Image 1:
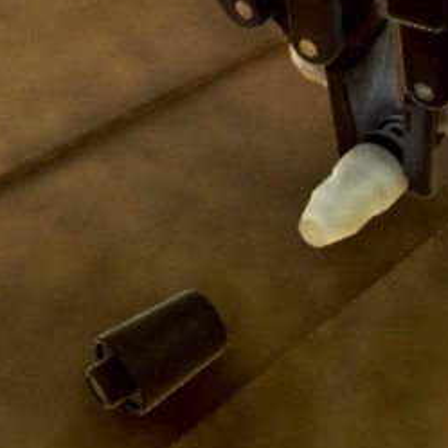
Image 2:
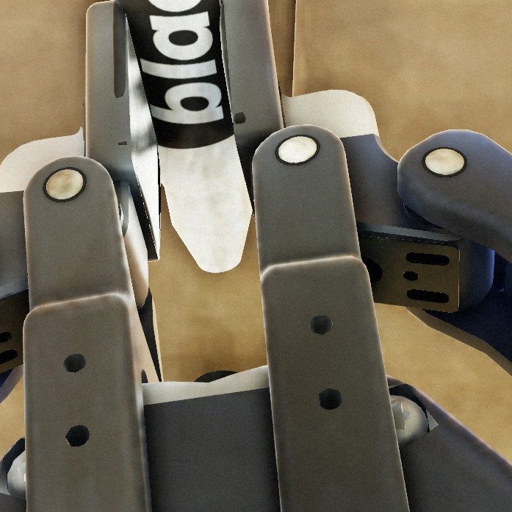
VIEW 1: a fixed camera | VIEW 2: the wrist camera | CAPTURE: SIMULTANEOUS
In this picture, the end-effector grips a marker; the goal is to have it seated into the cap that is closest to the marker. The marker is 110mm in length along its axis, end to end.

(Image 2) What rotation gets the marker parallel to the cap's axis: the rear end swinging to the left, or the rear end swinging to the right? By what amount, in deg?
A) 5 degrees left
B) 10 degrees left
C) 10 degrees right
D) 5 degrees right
C
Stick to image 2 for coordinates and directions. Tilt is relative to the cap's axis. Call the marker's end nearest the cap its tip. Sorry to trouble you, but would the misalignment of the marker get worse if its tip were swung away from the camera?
Yes
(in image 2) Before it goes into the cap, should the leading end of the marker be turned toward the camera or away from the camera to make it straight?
toward
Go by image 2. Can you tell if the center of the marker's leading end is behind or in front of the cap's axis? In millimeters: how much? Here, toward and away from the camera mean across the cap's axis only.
In front, 2.6 mm
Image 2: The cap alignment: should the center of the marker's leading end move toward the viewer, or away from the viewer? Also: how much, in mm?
Away, 2.6 mm
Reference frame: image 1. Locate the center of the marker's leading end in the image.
(312, 233)
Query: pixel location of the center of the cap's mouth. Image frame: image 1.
(205, 320)
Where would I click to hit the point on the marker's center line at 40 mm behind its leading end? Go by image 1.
(398, 150)
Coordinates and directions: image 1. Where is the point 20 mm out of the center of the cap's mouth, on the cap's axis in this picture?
(273, 276)
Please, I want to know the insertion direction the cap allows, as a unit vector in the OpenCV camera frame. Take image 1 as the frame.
[-0.76, 0.45, -0.48]
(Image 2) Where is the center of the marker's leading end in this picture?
(219, 259)
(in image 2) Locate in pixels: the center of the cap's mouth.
(225, 395)
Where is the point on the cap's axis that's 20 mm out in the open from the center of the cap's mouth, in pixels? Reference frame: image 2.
(229, 316)
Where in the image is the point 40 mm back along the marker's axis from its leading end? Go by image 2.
(184, 58)
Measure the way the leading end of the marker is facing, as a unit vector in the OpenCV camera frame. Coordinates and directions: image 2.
[0.15, 0.79, 0.59]
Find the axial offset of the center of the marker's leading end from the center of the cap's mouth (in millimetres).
35.1 mm
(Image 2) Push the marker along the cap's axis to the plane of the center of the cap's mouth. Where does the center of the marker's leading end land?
(212, 403)
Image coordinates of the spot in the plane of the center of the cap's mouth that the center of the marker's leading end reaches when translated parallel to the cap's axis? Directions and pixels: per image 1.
(196, 306)
